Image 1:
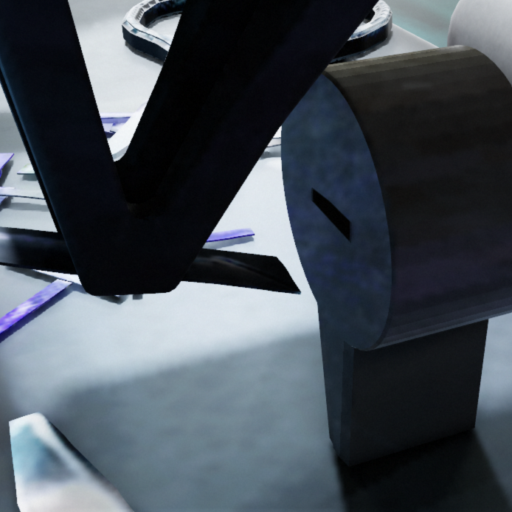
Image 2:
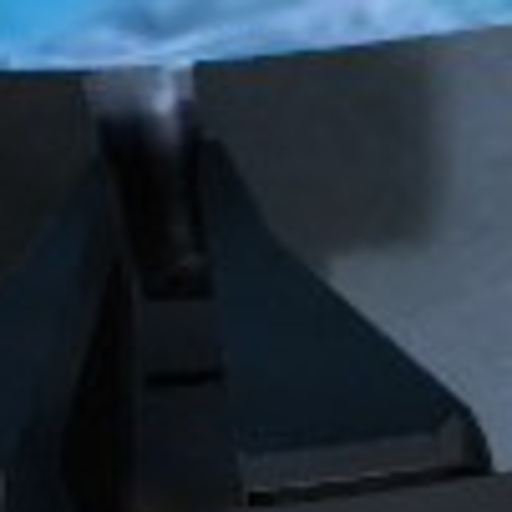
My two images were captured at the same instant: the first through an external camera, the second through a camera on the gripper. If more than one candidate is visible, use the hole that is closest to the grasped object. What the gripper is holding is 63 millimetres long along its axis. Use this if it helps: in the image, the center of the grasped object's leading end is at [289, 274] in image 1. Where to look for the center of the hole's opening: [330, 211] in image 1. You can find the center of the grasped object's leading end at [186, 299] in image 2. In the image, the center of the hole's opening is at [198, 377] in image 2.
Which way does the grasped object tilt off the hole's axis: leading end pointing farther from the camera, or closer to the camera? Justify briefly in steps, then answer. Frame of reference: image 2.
If it were straight, the grasped object would be seen about 51° from end-on
It's seen about 32° from end-on
Its back end leans 51 - 32 = 19° closer to the camera, so its leading end points farther from the camera
Final answer: Farther

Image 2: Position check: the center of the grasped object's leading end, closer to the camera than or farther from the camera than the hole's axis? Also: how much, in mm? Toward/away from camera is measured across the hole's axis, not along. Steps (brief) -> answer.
Image 2: leading end at [186, 299], hole at [198, 377]
Image 1: leading end at [289, 274], hole at [330, 211]
Let g be the gap along the axis, d the offset away from image 2's camera, and s the offset to the right in image 2
s ≈ 0.2 mm
In image 2 it looks 13.4 mm out along the axis: 0.73 g + 0.68 d = 13.4
In image 1 it looks 9.4 mm across the axis (down is positive): 0.92 d - 0.39 s = 9.4
Solving: g = 8.8 mm, d = 10.3 mm
Final answer: 10.3 mm farther

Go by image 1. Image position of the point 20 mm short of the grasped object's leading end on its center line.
[182, 263]

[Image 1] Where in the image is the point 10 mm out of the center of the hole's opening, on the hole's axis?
[277, 222]

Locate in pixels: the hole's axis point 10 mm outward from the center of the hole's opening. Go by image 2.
[191, 332]

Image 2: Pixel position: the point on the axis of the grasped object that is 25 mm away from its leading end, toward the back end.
[169, 212]

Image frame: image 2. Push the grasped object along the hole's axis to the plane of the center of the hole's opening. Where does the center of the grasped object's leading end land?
[193, 337]

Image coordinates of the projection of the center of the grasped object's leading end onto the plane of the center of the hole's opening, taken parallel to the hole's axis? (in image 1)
[333, 264]
